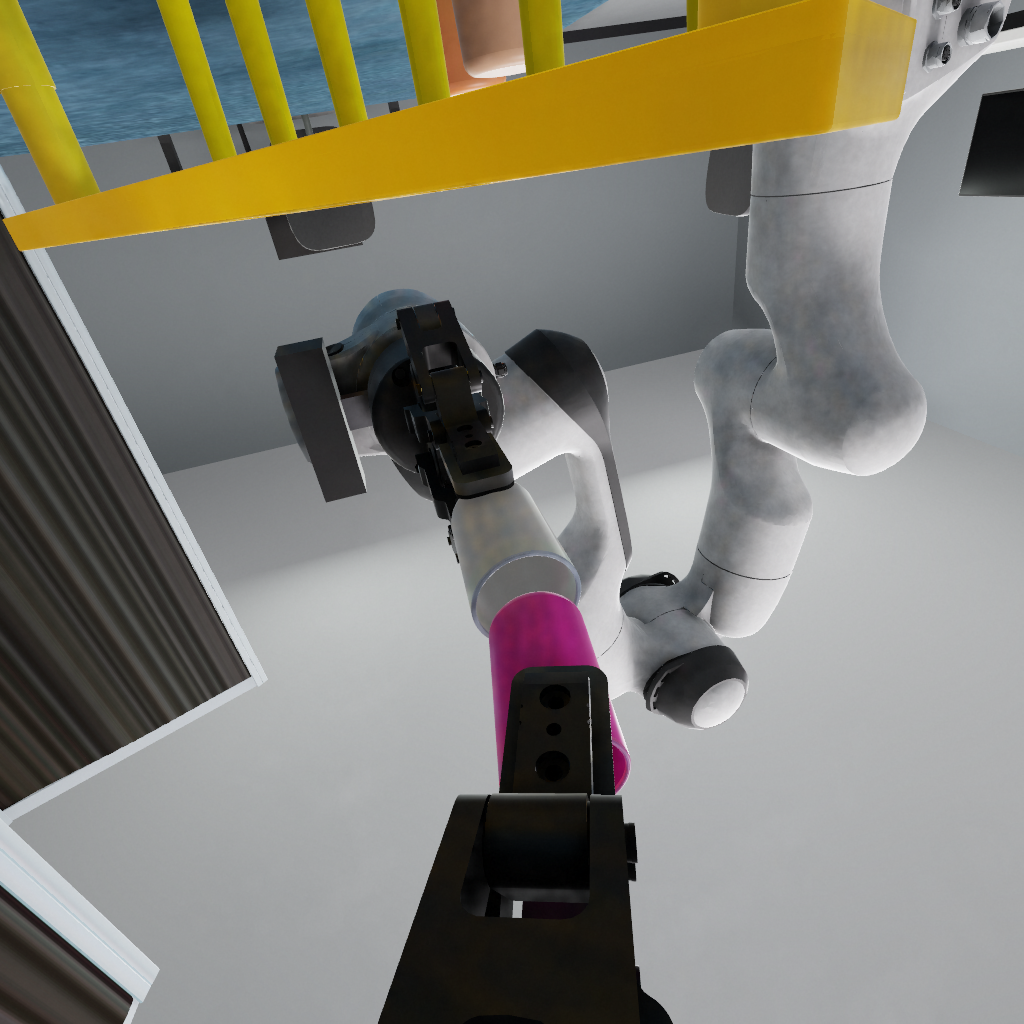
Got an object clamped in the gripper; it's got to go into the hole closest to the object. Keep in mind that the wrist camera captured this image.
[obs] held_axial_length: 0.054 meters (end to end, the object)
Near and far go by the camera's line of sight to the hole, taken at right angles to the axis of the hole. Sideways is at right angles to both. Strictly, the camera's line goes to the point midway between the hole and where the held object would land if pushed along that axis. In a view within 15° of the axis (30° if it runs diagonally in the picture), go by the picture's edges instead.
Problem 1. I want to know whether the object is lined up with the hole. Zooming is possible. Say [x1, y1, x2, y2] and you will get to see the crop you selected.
[430, 500, 650, 720]
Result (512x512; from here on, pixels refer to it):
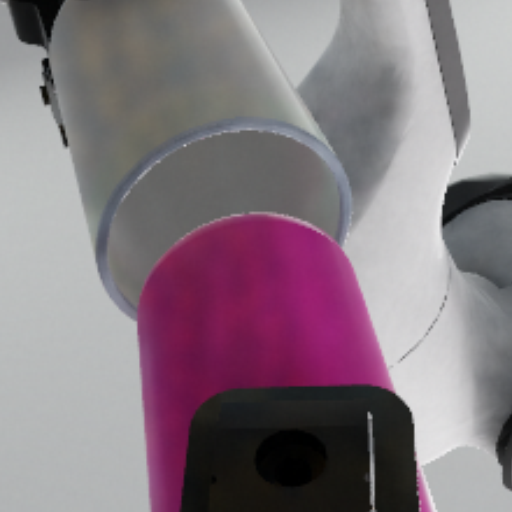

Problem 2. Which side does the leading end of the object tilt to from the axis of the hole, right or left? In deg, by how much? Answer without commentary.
Right, 7°

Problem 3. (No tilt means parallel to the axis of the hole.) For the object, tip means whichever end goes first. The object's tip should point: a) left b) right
a

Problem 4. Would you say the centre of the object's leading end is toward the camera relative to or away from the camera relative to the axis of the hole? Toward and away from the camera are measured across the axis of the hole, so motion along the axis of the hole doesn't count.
Away

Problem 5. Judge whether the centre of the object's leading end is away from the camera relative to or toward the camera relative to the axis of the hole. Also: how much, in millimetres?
Away, 7 mm
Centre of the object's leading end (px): [243, 286]
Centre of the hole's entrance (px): [227, 234]
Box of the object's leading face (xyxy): [143, 205, 341, 360]
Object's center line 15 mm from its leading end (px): [265, 366]
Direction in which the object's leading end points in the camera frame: [-0.15, -0.51, 0.85]
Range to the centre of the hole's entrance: 18.3 cm
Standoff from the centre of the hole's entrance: 3 mm
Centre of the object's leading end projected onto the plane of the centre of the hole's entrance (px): [236, 271]
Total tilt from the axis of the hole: 7°
